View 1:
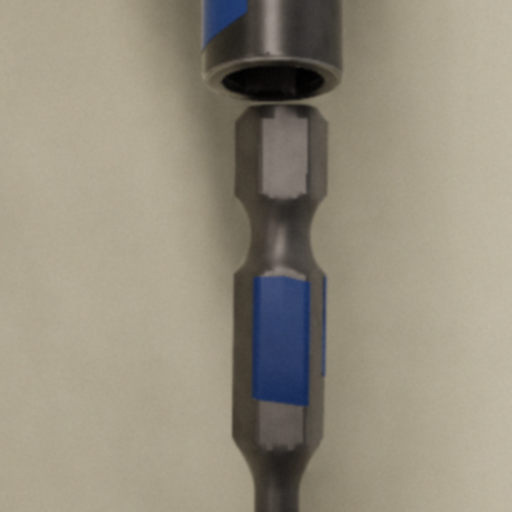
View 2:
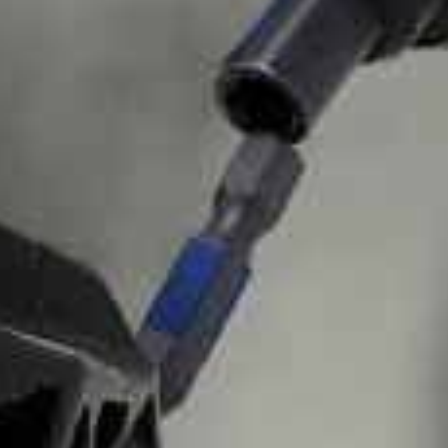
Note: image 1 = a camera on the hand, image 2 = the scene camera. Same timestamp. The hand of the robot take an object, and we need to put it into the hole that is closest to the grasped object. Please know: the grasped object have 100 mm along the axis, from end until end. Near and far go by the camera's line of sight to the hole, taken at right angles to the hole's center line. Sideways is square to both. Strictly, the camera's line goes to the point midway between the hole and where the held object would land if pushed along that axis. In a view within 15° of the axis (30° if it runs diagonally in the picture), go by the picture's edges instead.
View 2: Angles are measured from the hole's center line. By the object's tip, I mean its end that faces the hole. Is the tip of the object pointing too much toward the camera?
Yes
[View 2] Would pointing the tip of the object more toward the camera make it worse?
Yes
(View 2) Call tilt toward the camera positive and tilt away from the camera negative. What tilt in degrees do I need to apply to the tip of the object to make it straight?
-8°
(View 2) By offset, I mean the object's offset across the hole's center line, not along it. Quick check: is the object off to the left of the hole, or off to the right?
It's off to the right.
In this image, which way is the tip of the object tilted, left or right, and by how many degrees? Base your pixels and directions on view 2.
Left, 7 degrees
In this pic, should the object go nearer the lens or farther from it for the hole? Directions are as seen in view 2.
Nearer
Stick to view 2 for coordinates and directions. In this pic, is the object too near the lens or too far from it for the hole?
Too far
